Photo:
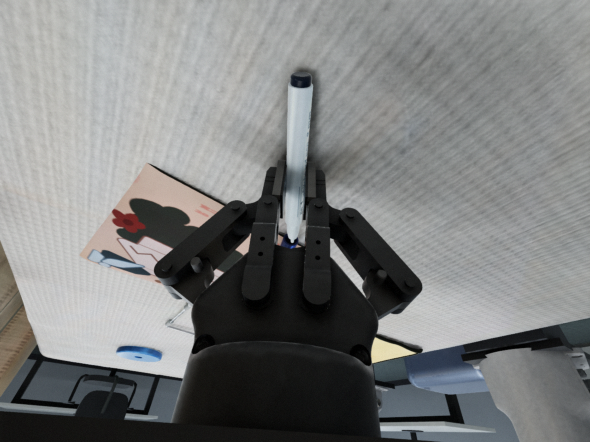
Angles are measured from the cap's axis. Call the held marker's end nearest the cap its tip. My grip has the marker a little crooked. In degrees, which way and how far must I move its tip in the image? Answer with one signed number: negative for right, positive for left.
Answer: 14°
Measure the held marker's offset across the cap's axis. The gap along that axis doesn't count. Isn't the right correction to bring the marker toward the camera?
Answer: No
